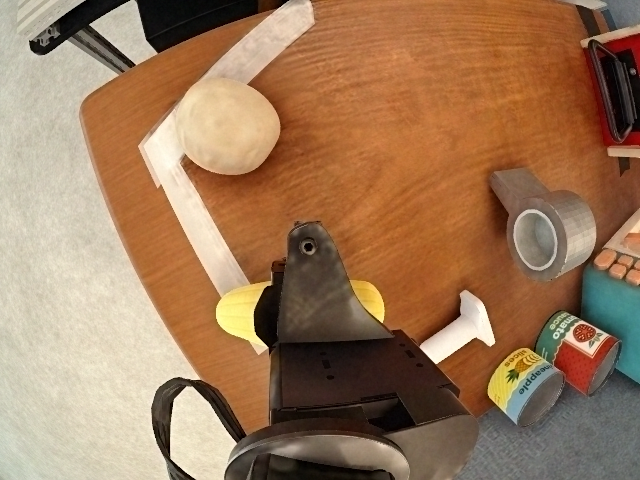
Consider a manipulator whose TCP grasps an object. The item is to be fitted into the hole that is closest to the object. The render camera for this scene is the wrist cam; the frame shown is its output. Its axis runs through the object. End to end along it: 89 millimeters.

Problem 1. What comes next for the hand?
Swing the object's tail end 11.9° down in the image and 11.4° towards the camera, pivoting on its leading end. Shift the object 10.1 mm up in the image and 8.2 mm towards the camera. Then push it straight in.
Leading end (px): (384, 309)
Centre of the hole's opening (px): (534, 240)
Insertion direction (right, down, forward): [0.97, -0.21, 0.13]
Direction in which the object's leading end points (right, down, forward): [0.99, -0.06, -0.11]
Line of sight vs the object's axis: 84.7°
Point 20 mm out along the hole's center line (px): (514, 247)
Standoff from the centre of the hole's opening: 106.3 mm
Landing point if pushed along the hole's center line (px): (531, 258)
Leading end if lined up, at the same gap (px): (383, 288)
